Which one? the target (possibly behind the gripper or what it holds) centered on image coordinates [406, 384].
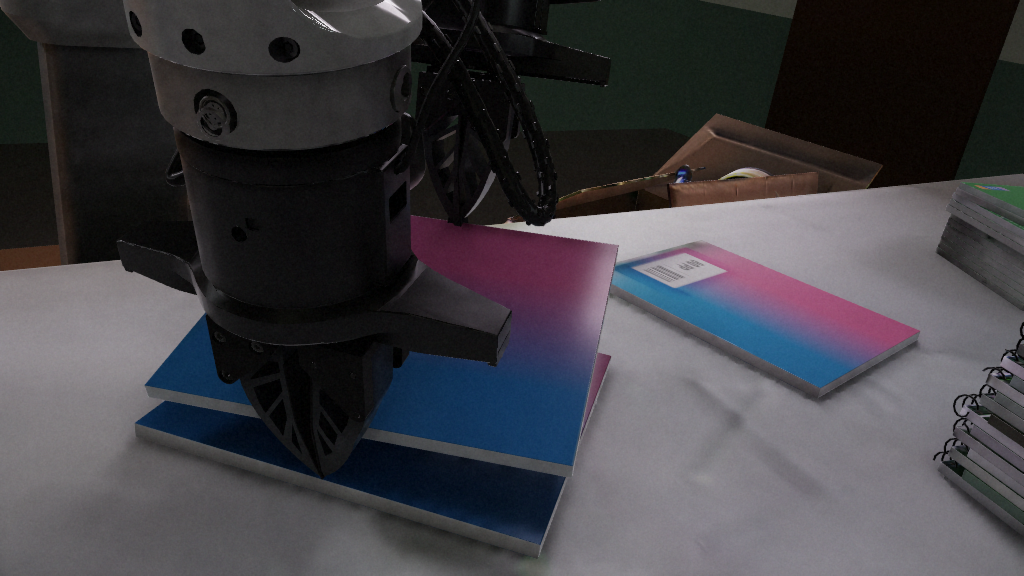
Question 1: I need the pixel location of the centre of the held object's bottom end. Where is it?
(410, 317)
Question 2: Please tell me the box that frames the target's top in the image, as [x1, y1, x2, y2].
[133, 284, 612, 545]
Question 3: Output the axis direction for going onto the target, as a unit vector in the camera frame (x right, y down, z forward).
[-0.13, 0.91, 0.41]
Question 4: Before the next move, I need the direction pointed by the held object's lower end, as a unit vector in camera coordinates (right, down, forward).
[-0.03, 0.79, 0.61]
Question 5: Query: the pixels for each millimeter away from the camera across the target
1.0
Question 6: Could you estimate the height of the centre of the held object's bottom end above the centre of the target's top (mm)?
39.9
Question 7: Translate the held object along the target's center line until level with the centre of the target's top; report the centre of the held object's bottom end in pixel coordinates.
(405, 384)
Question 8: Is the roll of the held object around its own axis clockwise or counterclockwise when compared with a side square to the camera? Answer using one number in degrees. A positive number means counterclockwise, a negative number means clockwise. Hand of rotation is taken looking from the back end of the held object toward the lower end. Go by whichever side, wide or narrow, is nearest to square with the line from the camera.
-21
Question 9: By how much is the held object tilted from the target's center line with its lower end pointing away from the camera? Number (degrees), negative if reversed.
13
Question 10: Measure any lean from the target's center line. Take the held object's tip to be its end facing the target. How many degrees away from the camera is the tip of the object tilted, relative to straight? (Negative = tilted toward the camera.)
13°
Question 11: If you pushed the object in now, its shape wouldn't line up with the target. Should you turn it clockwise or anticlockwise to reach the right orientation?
Turn it clockwise.
